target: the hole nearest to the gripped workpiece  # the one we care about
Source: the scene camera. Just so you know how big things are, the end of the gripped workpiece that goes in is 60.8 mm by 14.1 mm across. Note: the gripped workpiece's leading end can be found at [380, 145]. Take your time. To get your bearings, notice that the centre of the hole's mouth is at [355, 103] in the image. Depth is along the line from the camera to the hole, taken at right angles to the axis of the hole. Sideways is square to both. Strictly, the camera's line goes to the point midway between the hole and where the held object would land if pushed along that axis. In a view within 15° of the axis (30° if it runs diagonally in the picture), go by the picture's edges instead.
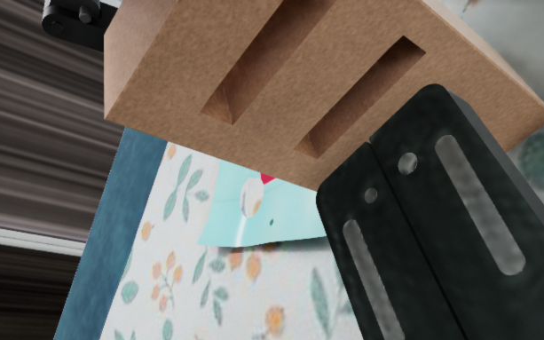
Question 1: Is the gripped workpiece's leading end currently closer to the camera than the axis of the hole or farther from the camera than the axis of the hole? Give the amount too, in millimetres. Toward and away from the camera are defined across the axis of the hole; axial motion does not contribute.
2.6 mm closer

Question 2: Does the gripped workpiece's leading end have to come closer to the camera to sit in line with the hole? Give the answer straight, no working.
No

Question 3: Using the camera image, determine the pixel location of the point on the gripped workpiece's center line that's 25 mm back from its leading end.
[408, 200]

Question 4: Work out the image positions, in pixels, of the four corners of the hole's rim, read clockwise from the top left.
[402, 34], [426, 52], [317, 159], [292, 149]

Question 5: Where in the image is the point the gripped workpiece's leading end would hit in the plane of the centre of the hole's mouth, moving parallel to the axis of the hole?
[355, 98]
